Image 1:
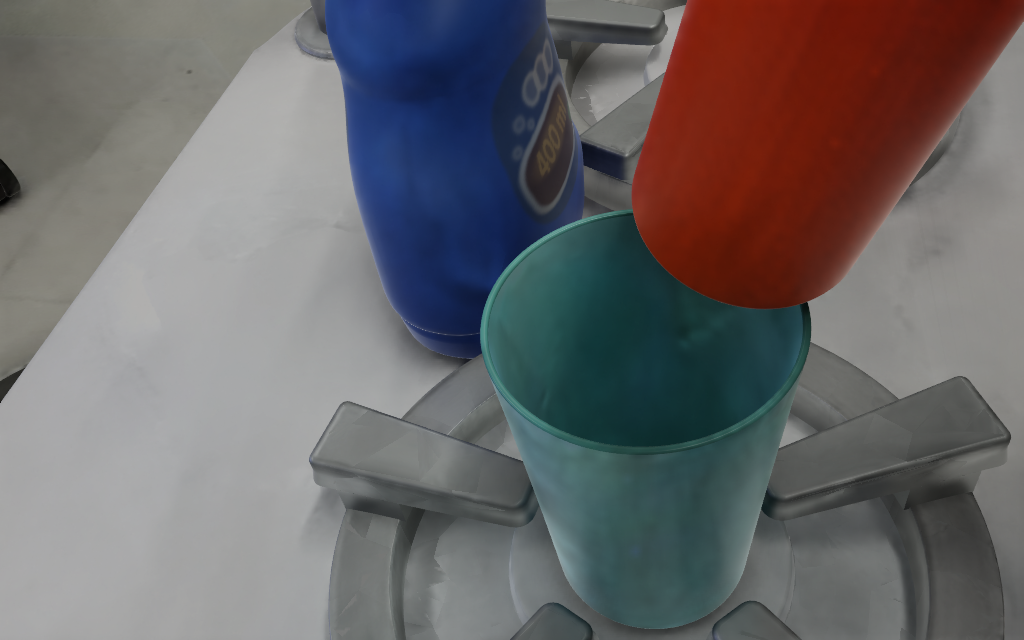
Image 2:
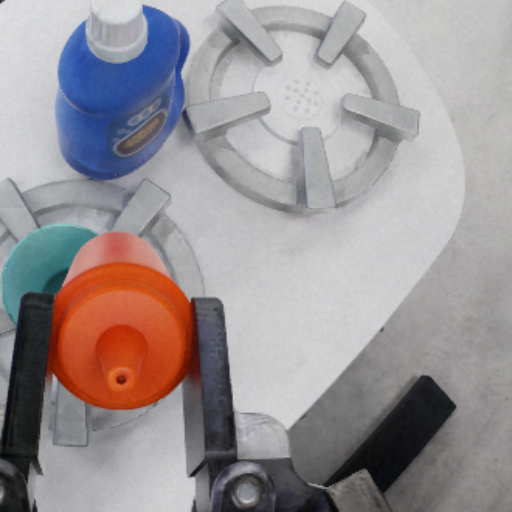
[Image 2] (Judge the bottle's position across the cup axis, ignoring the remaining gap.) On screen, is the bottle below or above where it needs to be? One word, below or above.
above

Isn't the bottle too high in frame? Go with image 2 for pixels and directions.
Yes

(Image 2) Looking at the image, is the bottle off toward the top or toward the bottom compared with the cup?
It's off toward the top of the image.

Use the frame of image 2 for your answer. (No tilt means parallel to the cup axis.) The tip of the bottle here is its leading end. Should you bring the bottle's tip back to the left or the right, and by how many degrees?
The right, 2°

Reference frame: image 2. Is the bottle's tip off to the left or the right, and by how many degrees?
The left, 2°

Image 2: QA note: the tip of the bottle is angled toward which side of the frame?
Left

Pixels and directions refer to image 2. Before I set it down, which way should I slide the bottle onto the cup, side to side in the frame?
Left

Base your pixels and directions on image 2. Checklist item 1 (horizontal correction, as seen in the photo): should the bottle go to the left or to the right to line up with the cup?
Left

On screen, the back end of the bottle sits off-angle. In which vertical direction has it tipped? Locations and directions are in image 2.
Down
